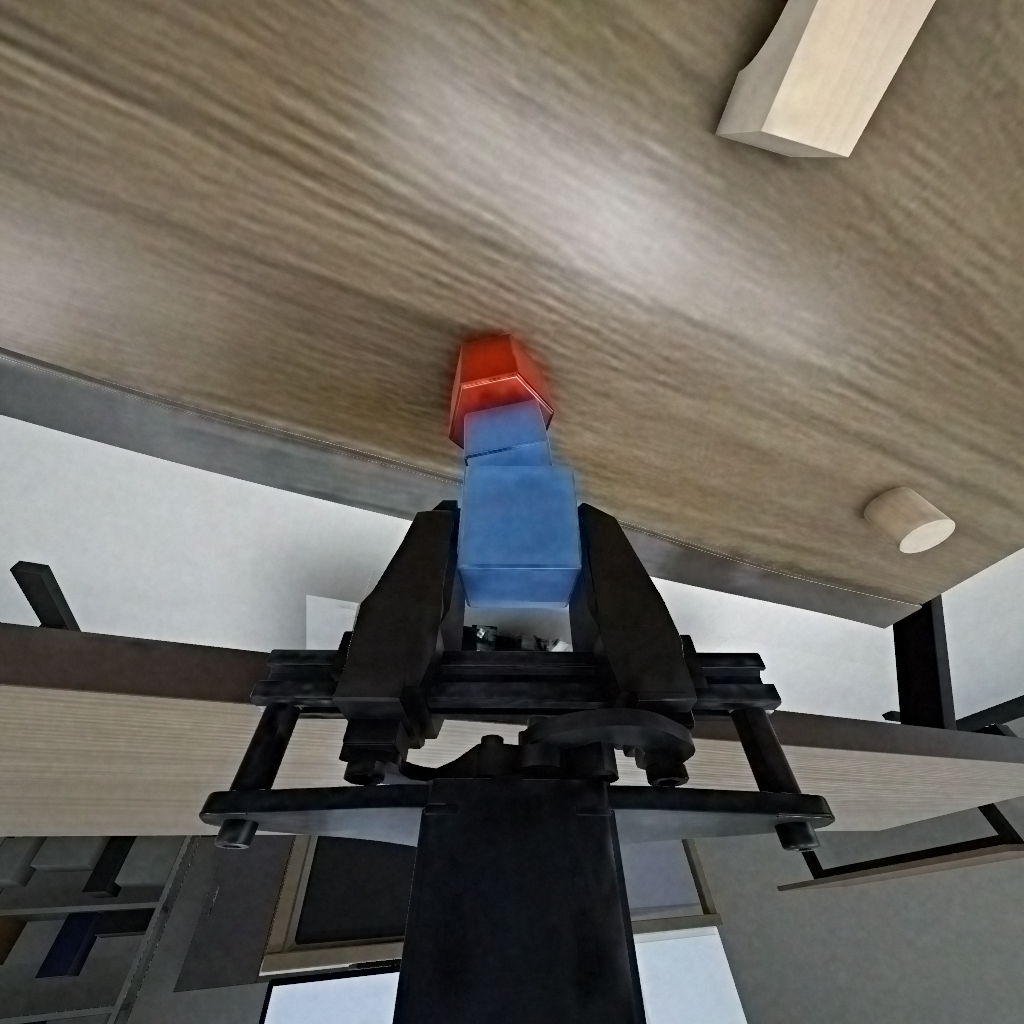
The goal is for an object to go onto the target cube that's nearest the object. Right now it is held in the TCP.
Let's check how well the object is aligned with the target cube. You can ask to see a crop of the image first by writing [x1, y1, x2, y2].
[370, 320, 660, 610]
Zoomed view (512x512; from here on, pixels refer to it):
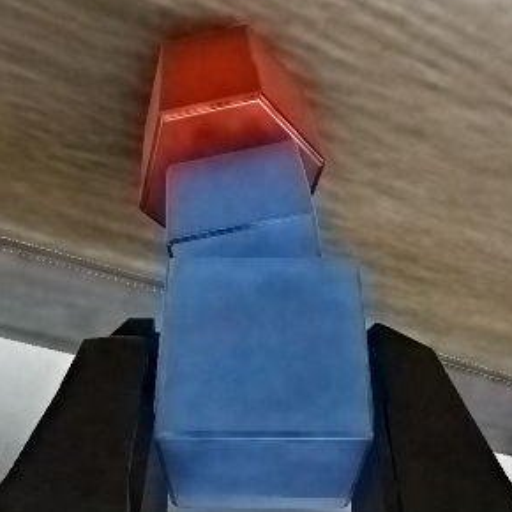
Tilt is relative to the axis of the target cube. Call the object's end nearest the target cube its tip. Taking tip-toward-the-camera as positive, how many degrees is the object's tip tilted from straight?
17 degrees
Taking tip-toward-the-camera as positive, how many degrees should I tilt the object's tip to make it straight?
-17 degrees
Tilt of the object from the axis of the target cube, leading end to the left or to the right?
right
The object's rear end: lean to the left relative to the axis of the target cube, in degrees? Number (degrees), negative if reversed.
6
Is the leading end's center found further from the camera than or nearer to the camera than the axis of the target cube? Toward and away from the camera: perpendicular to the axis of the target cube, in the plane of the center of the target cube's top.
nearer
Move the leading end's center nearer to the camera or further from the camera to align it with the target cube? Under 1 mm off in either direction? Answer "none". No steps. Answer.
further
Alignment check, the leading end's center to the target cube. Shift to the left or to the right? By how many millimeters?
0.9 mm left
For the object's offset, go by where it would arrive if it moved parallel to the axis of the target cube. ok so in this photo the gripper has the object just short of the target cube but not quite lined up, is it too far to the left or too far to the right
too far to the right
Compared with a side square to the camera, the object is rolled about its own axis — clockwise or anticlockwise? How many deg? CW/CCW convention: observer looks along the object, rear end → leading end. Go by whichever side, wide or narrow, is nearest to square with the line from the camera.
1° clockwise
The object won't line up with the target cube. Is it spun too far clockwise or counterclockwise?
It's spun 10° too far clockwise.
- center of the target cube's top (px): [253, 290]
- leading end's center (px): [261, 310]
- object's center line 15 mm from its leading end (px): [261, 390]
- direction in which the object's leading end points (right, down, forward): [0.01, -0.86, 0.52]
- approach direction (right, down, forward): [-0.07, -0.67, 0.74]
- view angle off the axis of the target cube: 38°
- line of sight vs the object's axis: 57°
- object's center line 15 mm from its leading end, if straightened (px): [269, 373]
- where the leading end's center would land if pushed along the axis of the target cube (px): [253, 255]
